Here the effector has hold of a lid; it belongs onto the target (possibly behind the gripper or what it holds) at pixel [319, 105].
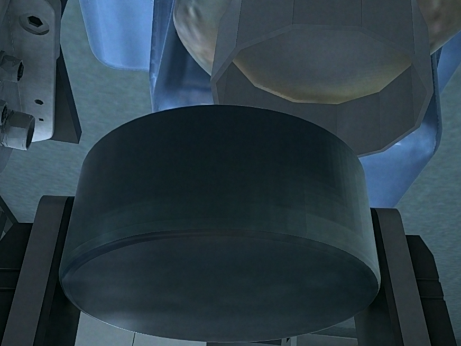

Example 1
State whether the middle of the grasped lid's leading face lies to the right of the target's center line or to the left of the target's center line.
Left

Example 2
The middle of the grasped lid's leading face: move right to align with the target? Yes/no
Yes

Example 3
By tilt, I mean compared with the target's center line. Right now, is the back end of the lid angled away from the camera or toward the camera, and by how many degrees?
Toward the camera, 2.7 degrees

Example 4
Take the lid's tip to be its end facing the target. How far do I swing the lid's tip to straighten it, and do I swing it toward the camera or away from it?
2.7°, toward the camera

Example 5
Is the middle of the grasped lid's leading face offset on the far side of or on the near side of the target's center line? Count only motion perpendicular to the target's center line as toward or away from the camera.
Near side

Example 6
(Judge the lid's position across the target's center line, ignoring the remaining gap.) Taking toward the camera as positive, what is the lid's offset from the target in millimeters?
4.5 mm

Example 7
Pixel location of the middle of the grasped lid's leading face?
x=225, y=194

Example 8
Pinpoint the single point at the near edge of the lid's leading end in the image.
x=219, y=102

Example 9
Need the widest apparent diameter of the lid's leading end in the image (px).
284 px

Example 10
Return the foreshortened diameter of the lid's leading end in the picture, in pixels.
149 px

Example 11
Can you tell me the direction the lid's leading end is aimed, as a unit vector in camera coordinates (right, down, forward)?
[-0.02, -0.87, 0.50]

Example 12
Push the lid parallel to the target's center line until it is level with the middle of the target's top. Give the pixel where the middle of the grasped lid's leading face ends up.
x=239, y=87
